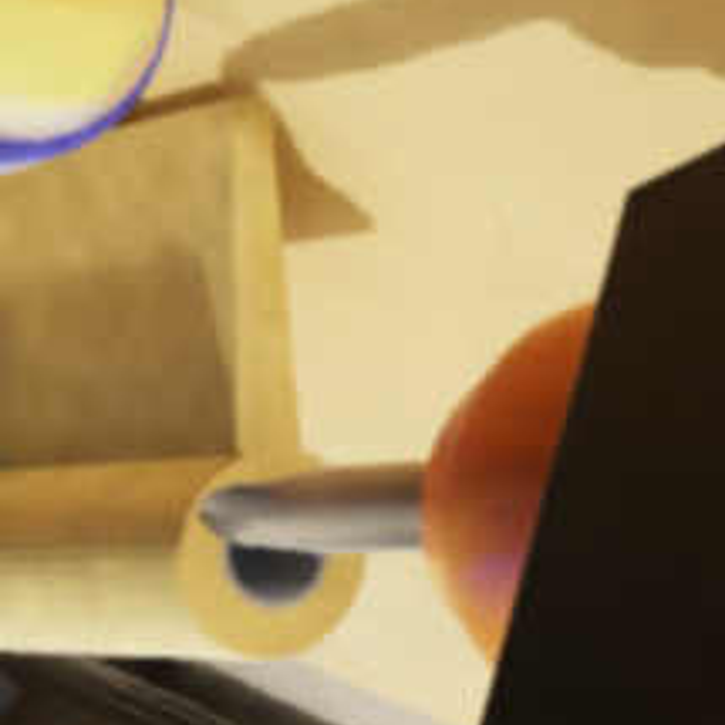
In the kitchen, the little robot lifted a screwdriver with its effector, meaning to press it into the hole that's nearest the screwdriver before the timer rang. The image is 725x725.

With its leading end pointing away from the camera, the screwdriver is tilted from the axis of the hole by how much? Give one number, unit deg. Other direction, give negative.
0
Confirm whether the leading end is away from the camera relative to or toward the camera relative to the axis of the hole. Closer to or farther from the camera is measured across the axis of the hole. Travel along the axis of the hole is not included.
toward
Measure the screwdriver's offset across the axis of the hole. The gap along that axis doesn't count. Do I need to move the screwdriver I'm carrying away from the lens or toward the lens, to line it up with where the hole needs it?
I need to move it away from the lens.
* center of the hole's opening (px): (276, 552)
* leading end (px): (202, 510)
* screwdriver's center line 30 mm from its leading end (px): (445, 508)
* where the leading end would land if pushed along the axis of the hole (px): (154, 512)
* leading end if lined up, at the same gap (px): (325, 552)
